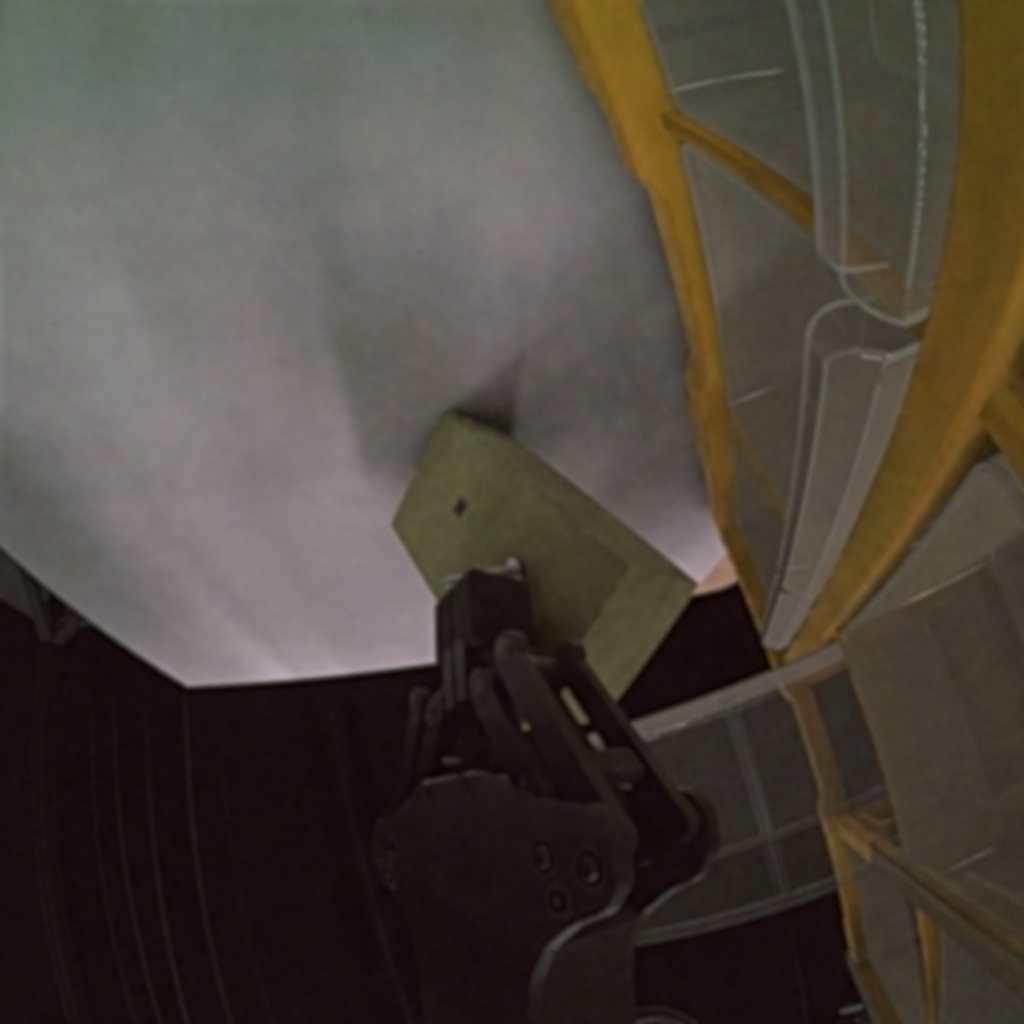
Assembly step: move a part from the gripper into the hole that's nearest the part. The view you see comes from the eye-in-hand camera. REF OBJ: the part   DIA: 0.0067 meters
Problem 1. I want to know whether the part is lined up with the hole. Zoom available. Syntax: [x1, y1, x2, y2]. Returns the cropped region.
[400, 480, 560, 640]
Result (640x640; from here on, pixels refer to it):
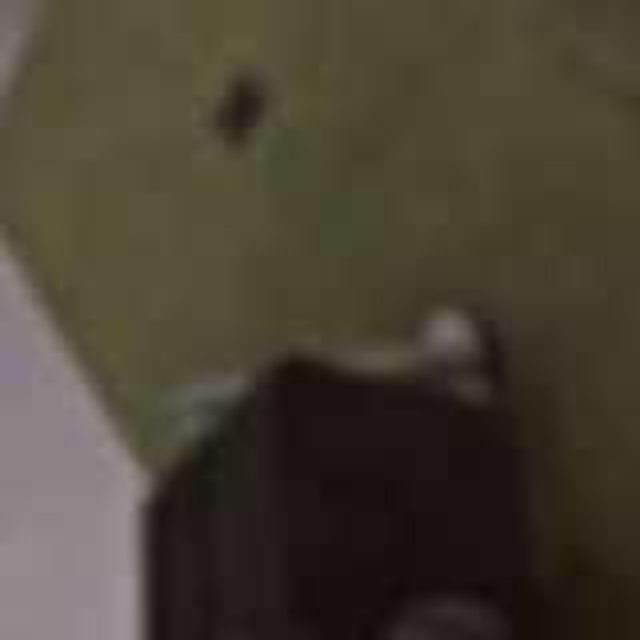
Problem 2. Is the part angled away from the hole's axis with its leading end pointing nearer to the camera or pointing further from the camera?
further
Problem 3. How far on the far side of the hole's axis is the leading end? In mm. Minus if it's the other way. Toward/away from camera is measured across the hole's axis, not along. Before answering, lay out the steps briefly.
Leading end at [455, 363], hole at [466, 375]
Gap along the axis ≈ 3.1 mm
Pushed straight in, it lands at [489, 369]
Its miss has a component of 21.8 px nearer to the camera
Scale that way ≈ 9.63 px/mm
Offset = 21.8 / 9.63 = 2.3 mm
=> -2.3
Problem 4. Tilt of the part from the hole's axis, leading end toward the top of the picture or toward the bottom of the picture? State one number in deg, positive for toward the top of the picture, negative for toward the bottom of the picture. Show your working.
Leading end at [455, 363]
20 mm back along its center line: [218, 408]
If it were straight, that would be at [212, 316]
The difference has a component of 88.4 px toward the bottom of the picture
At about 16.32 px/mm, that's 88.4 / 16.32 = 5.4 mm
Its back end leans asin(5.4 / 20) = 16° that way, so its leading end points toward the top of the picture
=> 16
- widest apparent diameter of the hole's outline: 114 px
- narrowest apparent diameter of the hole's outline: 75 px
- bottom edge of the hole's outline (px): [455, 431]
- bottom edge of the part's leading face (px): [455, 411]
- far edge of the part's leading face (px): [421, 357]
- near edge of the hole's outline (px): [504, 382]
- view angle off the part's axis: 47 deg
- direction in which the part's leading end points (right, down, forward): [0.72, -0.06, 0.69]
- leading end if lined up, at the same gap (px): [432, 369]
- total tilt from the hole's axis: 16 deg
